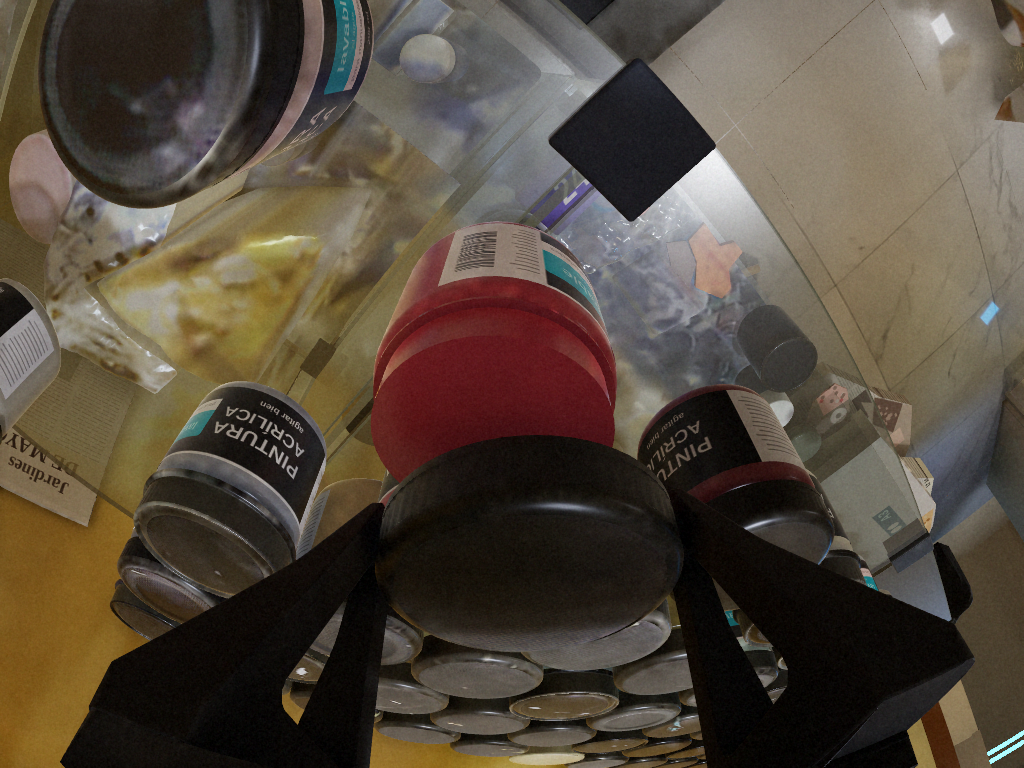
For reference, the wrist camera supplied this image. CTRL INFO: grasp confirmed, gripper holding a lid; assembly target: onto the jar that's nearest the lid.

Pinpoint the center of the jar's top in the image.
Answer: [491, 441]
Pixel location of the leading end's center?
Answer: [528, 542]
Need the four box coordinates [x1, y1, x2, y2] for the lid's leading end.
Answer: [382, 434, 672, 610]
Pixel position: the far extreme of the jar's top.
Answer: [493, 518]
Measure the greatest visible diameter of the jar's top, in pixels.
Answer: 245 px
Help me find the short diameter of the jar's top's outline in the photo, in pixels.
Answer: 182 px
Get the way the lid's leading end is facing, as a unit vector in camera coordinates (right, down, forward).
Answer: [-0.02, -0.59, 0.81]
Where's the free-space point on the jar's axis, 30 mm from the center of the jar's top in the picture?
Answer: [487, 541]
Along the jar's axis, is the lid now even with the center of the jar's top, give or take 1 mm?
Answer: no
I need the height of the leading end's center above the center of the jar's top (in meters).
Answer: 0.0210 m
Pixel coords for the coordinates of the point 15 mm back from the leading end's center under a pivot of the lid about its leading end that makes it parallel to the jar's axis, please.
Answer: [529, 597]
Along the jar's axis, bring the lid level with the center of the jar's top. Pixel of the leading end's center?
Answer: [527, 478]
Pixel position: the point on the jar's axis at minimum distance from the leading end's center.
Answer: [488, 507]
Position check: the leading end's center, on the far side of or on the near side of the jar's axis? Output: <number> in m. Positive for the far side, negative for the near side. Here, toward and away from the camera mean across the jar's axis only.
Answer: 0.0133
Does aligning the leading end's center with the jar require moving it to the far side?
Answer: no
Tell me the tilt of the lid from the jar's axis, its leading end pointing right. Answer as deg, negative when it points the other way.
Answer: -1
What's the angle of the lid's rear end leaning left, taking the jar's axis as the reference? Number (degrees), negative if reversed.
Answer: -1
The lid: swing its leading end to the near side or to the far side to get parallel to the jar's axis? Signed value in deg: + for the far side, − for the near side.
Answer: -1
